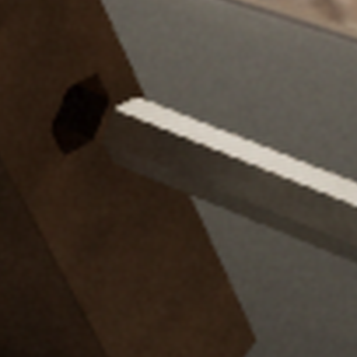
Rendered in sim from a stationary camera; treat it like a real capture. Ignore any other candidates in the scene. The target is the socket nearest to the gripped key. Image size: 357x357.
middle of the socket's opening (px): (80, 114)
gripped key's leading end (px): (126, 130)
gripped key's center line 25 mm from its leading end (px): (312, 206)
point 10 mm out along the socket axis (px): (154, 149)
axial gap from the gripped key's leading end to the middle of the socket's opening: 0.0057 m
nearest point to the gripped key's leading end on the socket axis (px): (122, 134)
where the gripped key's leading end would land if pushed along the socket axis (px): (84, 110)

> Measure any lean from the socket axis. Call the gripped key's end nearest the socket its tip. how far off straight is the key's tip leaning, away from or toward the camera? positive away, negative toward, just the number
+4.8°

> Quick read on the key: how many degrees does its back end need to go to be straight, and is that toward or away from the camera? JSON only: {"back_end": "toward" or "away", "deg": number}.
{"back_end": "away", "deg": 4.8}

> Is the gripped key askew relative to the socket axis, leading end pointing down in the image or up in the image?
down

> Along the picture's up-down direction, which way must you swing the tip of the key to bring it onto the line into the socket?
Upward
